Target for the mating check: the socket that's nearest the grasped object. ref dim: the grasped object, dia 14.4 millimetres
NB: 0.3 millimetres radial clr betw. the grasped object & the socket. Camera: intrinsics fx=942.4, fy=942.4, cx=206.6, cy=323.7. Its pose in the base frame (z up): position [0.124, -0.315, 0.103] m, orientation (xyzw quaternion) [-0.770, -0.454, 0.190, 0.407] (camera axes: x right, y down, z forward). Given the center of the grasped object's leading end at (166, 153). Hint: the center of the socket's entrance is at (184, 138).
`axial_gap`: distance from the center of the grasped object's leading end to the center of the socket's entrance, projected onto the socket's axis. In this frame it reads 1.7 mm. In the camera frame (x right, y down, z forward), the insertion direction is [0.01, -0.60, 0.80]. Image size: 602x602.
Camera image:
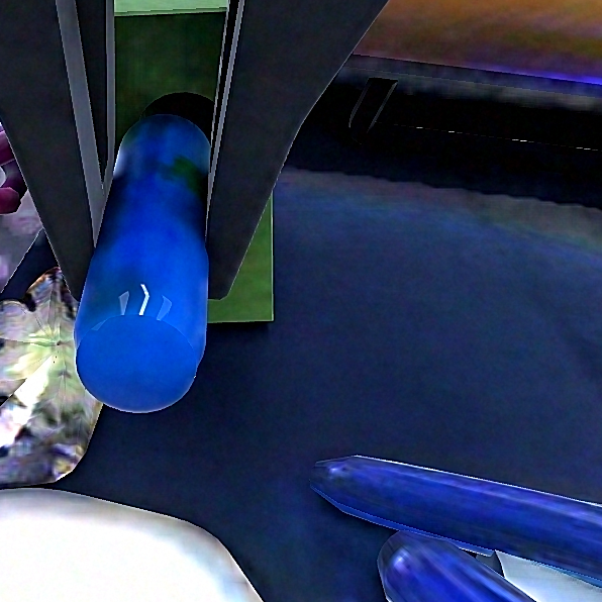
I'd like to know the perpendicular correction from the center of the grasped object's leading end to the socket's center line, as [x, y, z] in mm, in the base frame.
[1.3, 2.2, 2.0]

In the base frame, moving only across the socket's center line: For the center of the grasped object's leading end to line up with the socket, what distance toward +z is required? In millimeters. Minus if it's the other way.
2
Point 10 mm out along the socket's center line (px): (181, 168)
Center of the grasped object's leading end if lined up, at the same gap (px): (183, 143)
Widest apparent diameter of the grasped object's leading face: 91 px
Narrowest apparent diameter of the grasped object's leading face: 84 px

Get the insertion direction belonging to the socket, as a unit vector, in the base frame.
[-0.85, 0.53, 0.00]
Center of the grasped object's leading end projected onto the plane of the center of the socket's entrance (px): (166, 148)

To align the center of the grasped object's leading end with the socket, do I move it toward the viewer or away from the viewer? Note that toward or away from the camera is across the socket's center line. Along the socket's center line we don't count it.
Toward

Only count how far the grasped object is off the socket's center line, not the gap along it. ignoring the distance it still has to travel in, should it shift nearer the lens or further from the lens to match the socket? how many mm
nearer the lens, 2 mm
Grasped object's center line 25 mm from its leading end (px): (156, 228)
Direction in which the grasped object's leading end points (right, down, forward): [0.02, -0.54, 0.84]
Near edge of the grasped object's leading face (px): (169, 110)

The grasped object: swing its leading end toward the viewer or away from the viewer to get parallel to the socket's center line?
Toward

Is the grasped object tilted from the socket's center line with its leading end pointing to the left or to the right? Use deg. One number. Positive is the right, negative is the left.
1

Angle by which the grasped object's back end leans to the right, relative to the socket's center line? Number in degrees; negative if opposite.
-1
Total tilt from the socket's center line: 4 deg
